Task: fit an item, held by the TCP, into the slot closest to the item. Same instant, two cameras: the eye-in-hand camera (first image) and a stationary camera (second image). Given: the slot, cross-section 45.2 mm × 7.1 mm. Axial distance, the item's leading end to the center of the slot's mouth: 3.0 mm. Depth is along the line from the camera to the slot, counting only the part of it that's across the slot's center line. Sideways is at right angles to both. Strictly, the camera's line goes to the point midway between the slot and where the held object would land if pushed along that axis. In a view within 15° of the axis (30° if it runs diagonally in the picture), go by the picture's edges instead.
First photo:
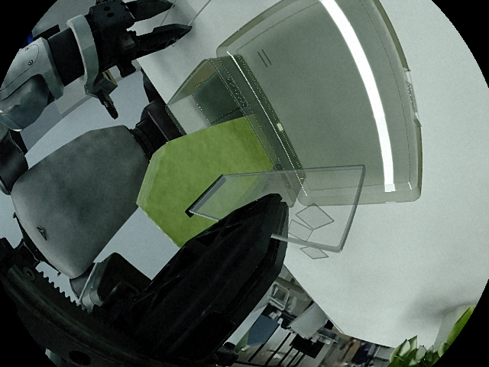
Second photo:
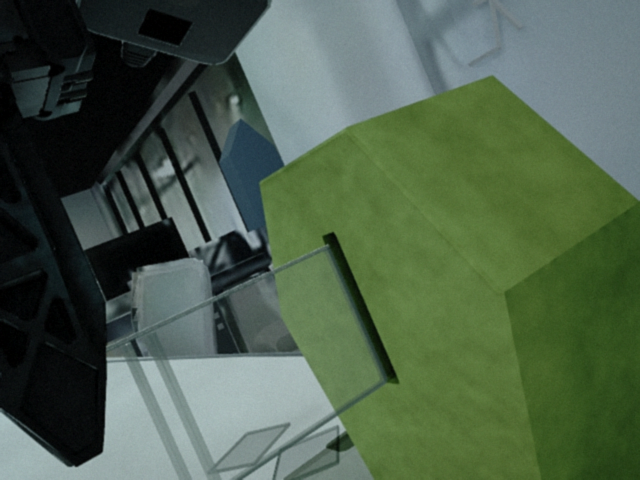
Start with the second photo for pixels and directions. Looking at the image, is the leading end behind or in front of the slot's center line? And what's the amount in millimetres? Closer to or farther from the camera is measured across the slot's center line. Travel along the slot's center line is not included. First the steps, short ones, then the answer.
The second photo: leading end at (357, 313), slot at (360, 309)
The first photo: leading end at (206, 192), slot at (206, 195)
Let g be the gap along the axis, d the offset away from the second photo's camera, and s the offset downward in the second photo
s ≈ 0.5 mm
In the second photo it looks 1.3 mm out along the axis: 0.86 g + 0.51 d = 1.3
In the first photo it looks -1.7 mm across the axis (down is positive): 0.51 d - 0.86 s = -1.7
Solving: g = 3.0 mm, d = -2.5 mm
Final answer: In front, 2.5 mm
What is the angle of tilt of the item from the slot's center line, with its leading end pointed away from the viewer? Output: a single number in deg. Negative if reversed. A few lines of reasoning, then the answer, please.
If it were straight, the item would be seen about 60° from end-on
It's seen about 59° from end-on
Its tail end leans 60 - 59 = 1° toward the viewer, so its leading end points away from the viewer
Final answer: 1
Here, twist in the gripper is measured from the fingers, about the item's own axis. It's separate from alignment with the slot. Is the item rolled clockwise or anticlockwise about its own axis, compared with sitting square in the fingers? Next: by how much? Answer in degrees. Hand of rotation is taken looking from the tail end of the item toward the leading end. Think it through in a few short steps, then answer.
Across its leading end, its midline runs from (327, 244) to (387, 381)
Square in the fingers, that would run from (327, 244) to (386, 381)
So it's rolled about 1° anticlockwise
Final answer: Anticlockwise, 1°
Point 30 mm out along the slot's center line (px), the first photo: (228, 196)
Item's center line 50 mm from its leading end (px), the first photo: (247, 195)
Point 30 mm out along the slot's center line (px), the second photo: (270, 361)
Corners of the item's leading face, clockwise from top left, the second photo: (325, 245), (328, 244), (389, 381), (385, 381)
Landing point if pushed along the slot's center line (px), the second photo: (365, 308)
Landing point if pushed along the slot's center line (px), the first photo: (204, 192)
